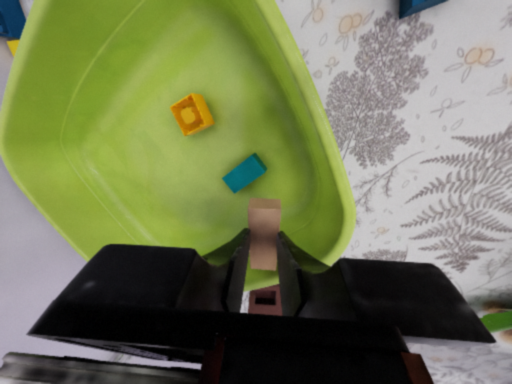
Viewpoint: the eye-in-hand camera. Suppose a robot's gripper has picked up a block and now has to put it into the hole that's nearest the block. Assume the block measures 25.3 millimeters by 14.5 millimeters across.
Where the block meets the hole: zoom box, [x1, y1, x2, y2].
[150, 170, 330, 350]
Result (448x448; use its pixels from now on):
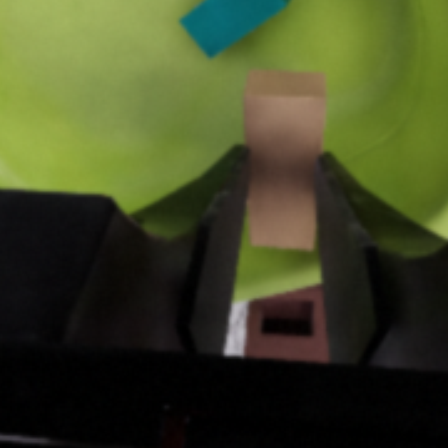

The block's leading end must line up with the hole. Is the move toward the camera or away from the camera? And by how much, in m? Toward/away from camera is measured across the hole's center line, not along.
Toward, 0.005 m

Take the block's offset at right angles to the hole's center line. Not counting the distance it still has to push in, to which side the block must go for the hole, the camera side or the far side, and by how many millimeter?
To the camera side, 5 mm.

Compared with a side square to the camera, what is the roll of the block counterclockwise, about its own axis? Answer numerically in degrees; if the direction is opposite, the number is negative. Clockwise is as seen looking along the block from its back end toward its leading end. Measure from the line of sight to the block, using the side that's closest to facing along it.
-3

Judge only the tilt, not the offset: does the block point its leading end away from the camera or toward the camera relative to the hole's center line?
Toward

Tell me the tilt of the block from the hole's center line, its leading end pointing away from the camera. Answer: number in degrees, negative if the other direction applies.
-8
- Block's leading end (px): (282, 232)
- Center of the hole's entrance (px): (286, 316)
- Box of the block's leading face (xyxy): [249, 214, 314, 251]
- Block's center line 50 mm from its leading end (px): (284, 141)
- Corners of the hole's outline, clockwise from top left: (261, 297), (313, 300), (314, 336), (258, 333)
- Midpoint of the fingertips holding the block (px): (284, 140)
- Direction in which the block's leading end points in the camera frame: [0.01, 0.84, 0.54]
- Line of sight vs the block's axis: 35 degrees
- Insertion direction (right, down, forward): [0.02, 0.76, 0.65]

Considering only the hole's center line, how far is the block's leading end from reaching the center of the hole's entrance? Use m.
Hard to tell at this size: roughly 0.069 to 0.095 m. A closer look would settle it.
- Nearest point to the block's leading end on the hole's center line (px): (289, 245)
